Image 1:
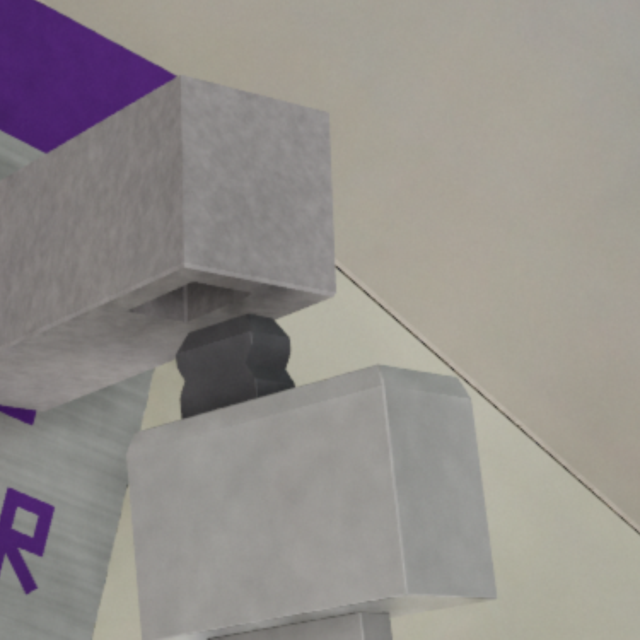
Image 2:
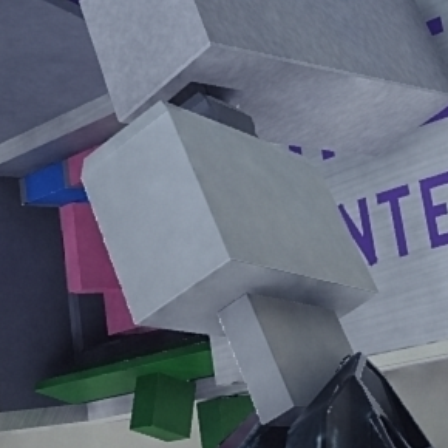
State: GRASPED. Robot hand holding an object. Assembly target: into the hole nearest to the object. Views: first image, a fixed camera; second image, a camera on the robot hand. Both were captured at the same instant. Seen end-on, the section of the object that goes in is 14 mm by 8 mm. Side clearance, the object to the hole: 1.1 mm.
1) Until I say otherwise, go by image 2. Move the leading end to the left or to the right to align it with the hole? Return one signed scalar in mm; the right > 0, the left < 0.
0.1
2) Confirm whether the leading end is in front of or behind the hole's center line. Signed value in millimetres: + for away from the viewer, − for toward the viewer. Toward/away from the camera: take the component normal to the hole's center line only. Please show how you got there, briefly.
Image 2: leading end at [206, 106], hole at [205, 102]
Image 1: leading end at [230, 324], hole at [189, 302]
Let g be the gap along the axis, d the offset away from image 2's camera, and s the offset to the right in image 2
s ≈ -0.1 mm
In image 2 it looks 0.8 mm out along the axis: 0.9 g + 0.44 d = 0.8
In image 1 it looks 5.4 mm across the axis (right is positive): -0.96 d + 0.28 s = 5.4
Solving: g = 3.7 mm, d = -5.7 mm
Answer: -5.7
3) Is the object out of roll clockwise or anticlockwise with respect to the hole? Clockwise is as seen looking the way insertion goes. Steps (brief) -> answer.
Across its leading end, its midline runs from [192, 117] to [220, 96]
Matched to the hole, that would run from [194, 117] to [217, 95]
So it's rolled about 11° clockwise
Answer: clockwise
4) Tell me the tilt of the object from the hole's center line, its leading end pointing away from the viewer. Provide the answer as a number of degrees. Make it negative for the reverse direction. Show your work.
If it were straight, the object would be seen about 64° from end-on
It's seen about 60° from end-on
Its rear end leans 64 - 60 = 4° toward the viewer, so its leading end points away from the viewer
Answer: 4
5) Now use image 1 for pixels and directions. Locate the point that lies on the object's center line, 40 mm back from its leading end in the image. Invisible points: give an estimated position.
[259, 623]
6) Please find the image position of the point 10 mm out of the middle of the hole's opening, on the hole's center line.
[190, 373]
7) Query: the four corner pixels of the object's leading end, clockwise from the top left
[180, 332], [248, 310], [280, 316], [212, 337]
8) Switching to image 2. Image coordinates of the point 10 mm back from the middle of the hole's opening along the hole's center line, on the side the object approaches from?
[222, 149]
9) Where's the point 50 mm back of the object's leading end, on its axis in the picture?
[320, 365]
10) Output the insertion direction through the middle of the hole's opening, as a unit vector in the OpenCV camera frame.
[-0.33, -0.84, 0.42]
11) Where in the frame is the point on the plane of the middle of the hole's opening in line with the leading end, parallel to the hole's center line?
[199, 88]
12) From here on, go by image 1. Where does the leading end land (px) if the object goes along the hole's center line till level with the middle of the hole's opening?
[229, 298]
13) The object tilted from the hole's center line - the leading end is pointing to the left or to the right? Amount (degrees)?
left, 4°
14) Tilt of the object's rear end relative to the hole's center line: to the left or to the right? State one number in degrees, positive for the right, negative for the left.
4
